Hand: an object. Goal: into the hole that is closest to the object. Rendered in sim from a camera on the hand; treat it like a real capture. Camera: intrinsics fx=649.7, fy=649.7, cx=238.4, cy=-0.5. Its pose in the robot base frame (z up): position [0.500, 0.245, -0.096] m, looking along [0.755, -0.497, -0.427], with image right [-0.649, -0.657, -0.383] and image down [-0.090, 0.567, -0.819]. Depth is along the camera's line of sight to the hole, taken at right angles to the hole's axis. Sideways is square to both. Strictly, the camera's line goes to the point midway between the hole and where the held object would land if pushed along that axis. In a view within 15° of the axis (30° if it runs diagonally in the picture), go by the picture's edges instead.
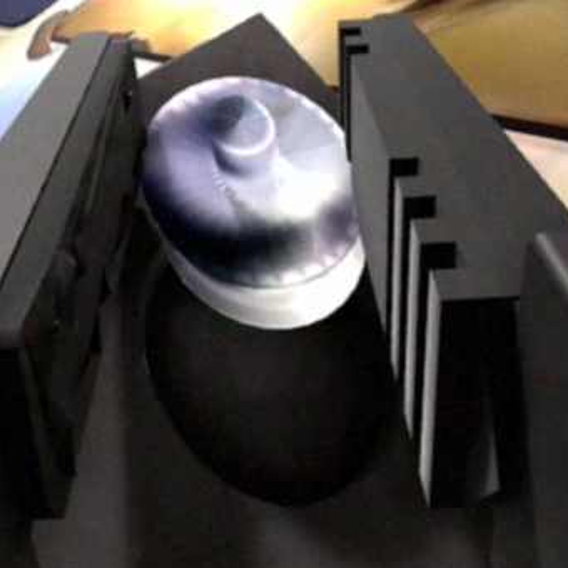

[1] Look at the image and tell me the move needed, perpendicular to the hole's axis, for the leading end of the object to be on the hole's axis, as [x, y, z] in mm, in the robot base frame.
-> [-6.8, 7.5, -4.9]
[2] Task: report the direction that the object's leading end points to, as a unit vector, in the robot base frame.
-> [0.42, 0.00, -0.91]
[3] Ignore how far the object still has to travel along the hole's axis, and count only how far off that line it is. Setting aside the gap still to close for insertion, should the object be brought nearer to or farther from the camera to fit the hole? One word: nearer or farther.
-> nearer
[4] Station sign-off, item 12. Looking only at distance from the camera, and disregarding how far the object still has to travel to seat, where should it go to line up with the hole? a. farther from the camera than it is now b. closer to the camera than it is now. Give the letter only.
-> b
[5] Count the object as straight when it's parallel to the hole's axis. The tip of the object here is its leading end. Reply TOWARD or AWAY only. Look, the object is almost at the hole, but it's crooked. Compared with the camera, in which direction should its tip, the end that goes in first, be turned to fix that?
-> AWAY
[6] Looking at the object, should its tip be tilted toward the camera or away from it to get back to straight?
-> away
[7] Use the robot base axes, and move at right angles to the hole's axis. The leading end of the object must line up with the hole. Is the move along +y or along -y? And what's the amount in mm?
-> +y, 8 mm
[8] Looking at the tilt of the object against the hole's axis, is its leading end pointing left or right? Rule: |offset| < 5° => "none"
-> right
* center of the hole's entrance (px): [271, 333]
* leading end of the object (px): [258, 215]
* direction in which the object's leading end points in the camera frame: [0.07, 0.71, 0.71]
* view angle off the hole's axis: 12.5°
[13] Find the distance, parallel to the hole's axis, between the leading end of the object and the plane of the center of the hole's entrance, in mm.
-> Unclear when looking along the axis: roughly 0 to 11 mm. A side view would help.
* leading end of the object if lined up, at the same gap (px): [274, 328]
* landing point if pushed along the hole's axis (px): [256, 223]
